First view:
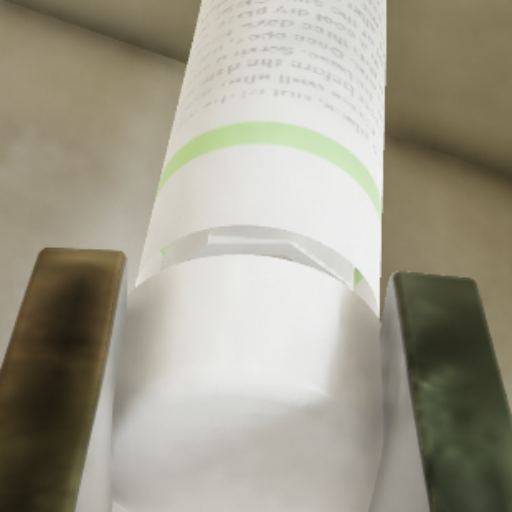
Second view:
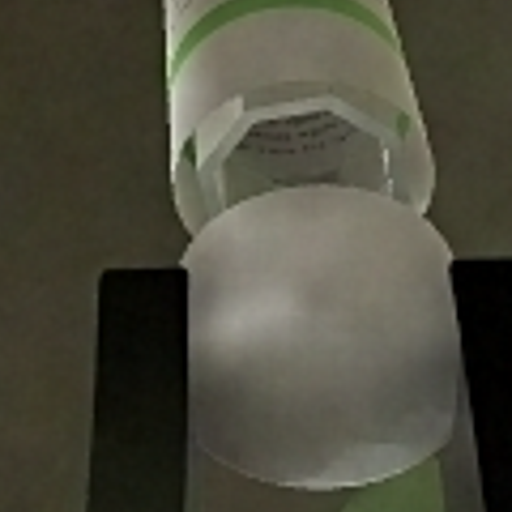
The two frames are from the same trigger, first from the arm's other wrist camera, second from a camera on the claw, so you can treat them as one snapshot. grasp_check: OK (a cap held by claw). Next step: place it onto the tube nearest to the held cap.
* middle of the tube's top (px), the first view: (255, 314)
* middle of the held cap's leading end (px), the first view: (249, 352)
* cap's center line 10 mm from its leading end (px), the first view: (243, 439)
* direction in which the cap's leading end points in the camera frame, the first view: [0.04, -0.70, 0.71]
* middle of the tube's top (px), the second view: (304, 186)
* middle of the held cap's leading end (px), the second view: (316, 290)
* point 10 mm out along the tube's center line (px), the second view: (315, 258)
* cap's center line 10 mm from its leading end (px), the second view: (324, 371)
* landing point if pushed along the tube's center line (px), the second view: (307, 223)
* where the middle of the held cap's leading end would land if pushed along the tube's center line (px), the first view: (257, 281)

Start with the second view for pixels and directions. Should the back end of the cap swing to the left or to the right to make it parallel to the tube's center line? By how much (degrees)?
right, 2 deg

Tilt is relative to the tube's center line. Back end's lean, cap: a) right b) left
b

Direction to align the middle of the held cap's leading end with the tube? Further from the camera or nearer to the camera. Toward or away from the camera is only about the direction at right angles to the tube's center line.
nearer

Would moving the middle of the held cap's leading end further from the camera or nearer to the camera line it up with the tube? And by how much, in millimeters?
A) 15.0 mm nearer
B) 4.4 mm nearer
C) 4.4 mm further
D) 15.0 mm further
B

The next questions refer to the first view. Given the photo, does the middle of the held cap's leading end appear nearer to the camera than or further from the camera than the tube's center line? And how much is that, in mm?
nearer, 4.4 mm
